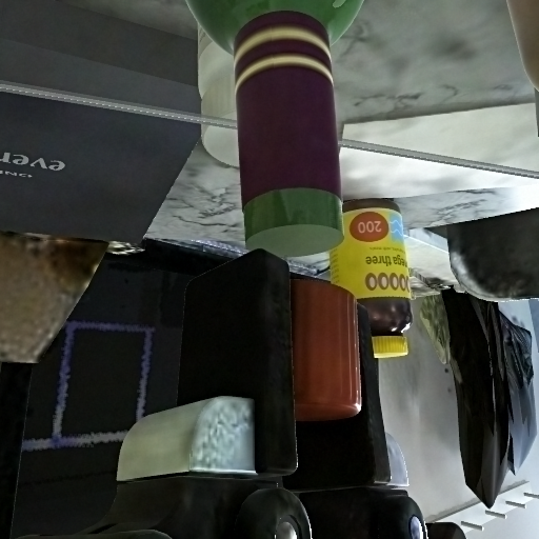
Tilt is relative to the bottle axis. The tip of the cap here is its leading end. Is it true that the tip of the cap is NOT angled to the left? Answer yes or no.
yes
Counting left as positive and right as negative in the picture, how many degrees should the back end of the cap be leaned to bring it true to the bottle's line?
-4°
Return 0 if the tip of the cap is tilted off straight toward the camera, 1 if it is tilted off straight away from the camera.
1
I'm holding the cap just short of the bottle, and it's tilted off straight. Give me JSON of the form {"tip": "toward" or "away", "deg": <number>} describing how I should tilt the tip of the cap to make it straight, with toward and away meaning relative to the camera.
{"tip": "toward", "deg": 10}
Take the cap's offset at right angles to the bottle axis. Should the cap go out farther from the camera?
No
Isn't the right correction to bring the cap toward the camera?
Yes
